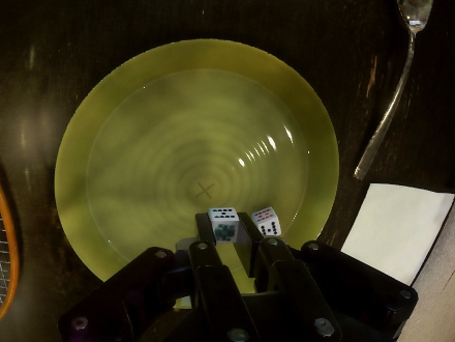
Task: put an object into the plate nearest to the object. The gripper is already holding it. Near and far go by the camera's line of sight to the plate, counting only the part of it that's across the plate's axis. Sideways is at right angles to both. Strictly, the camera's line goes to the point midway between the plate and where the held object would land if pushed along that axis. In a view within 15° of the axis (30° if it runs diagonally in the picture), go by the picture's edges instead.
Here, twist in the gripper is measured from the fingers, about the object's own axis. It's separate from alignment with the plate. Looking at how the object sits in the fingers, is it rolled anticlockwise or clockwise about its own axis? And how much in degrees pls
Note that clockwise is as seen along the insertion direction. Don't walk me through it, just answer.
clockwise, 1 degree
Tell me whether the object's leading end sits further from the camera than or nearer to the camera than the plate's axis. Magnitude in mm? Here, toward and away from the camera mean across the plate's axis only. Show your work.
Leading end at (220, 218), plate at (208, 199)
Gap along the axis ≈ 9.4 mm
Pushed straight in, it lands at (216, 211)
Its miss has a component of 14.1 px further from the camera
Scale that way ≈ 1.4 px/mm
Offset = 14.1 / 1.4 = 10.1 mm
Answer: further, 10.1 mm
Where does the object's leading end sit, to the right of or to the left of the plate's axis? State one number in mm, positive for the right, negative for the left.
1.1
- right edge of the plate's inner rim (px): (331, 140)
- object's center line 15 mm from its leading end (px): (224, 232)
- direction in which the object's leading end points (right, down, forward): [-0.03, -0.50, 0.86]
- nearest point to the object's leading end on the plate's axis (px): (212, 206)
